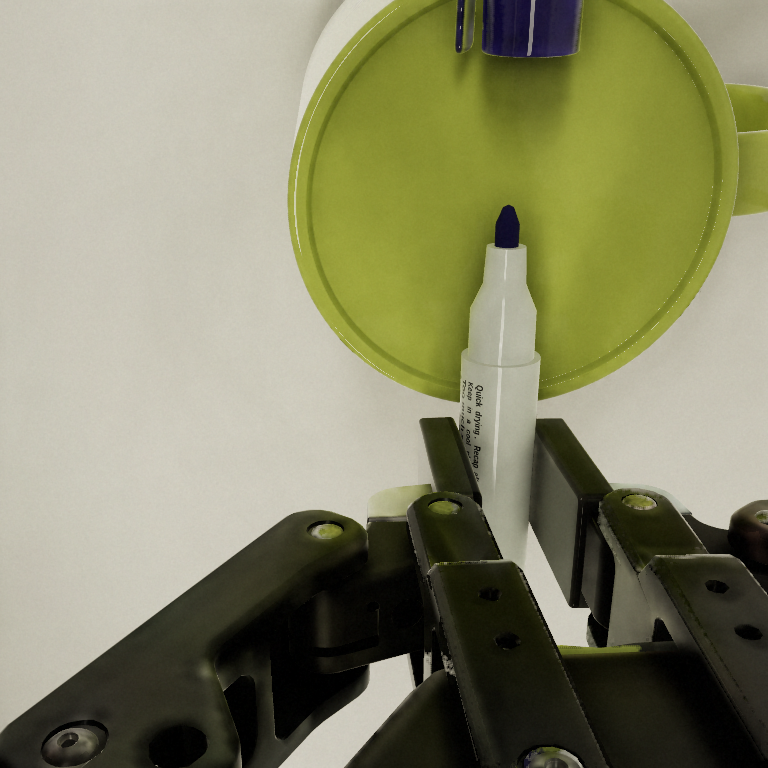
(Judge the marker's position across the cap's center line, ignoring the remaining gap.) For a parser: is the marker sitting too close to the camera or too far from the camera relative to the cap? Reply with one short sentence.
It is too far from the camera.
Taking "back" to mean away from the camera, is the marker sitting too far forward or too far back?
too far back
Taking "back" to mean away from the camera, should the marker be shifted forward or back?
forward
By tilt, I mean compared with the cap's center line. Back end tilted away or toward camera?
toward
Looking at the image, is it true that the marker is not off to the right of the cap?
Yes
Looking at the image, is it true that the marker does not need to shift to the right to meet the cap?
No
